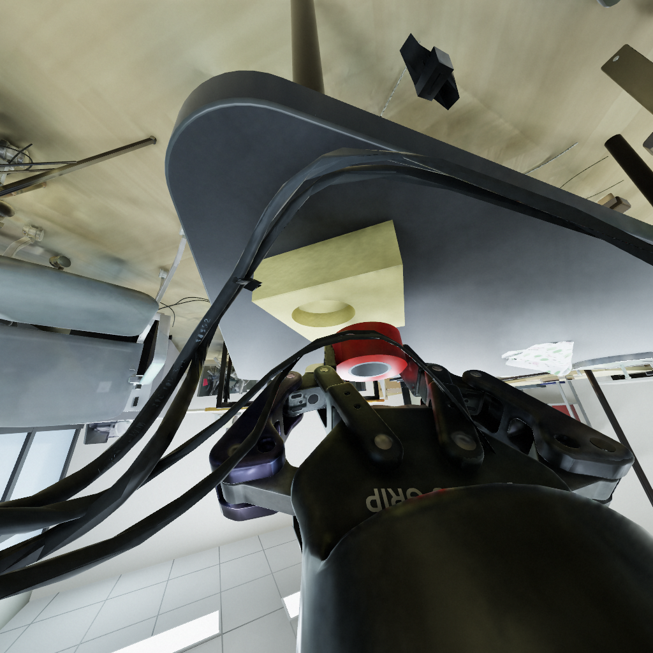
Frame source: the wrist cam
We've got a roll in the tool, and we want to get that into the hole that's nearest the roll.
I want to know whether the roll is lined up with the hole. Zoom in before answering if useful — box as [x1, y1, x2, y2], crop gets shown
[270, 190, 500, 420]
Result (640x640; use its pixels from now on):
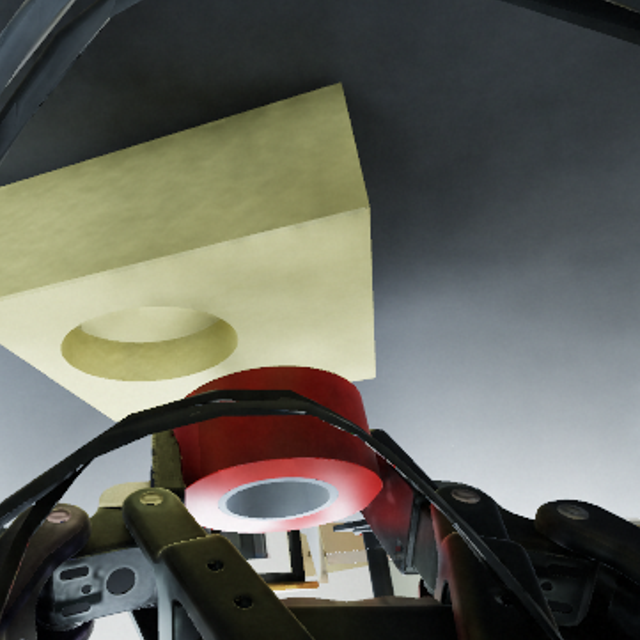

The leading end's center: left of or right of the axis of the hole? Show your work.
Leading end at (265, 416), hole at (149, 349)
Gap along the axis ≈ 24.9 mm
Pushed straight in, it lands at (254, 334)
Its miss has a component of 105.6 px right
Scale that way ≈ 3.4 px/mm
Offset = 105.6 / 3.4 = 31.1 mm
So: Right

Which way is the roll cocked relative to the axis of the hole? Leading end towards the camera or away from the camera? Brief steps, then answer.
If it were straight, the roll would be seen about 73° from end-on
It's seen about 62° from end-on
Its tail end leans 73 - 62 = 11° towards the camera, so its leading end points away from the camera
So: Away

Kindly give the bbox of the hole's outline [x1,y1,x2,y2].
[60, 306, 237, 381]

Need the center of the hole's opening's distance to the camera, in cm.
18.0 cm

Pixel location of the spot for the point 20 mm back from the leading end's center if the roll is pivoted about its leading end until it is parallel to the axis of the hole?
(274, 488)

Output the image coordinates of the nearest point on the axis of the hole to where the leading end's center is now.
(154, 429)
